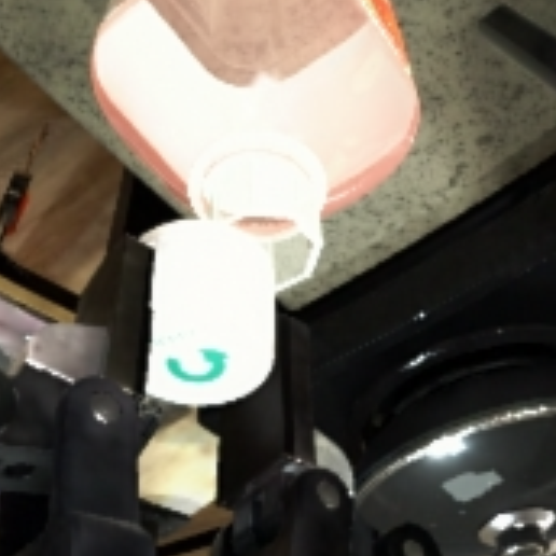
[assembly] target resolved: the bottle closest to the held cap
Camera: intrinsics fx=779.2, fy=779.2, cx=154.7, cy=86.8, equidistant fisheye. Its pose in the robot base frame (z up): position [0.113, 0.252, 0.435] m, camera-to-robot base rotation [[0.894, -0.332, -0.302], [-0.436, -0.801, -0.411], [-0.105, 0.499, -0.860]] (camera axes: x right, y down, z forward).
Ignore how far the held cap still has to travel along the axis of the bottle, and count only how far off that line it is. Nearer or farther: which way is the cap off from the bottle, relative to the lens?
Farther
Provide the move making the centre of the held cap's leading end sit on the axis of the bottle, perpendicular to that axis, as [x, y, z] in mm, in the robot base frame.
[12.7, -3.4, 0.0]
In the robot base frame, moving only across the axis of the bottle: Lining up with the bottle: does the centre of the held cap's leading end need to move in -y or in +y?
-y
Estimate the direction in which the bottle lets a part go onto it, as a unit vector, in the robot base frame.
[0.00, 0.00, -1.00]
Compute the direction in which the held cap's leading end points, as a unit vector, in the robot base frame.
[-0.01, -0.01, -1.00]
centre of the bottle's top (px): (262, 252)
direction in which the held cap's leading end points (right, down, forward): [0.10, -0.49, 0.87]
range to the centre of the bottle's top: 16.5 cm
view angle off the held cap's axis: 43.1°
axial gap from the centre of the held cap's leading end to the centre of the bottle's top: 5.7 mm
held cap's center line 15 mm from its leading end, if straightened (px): (194, 329)
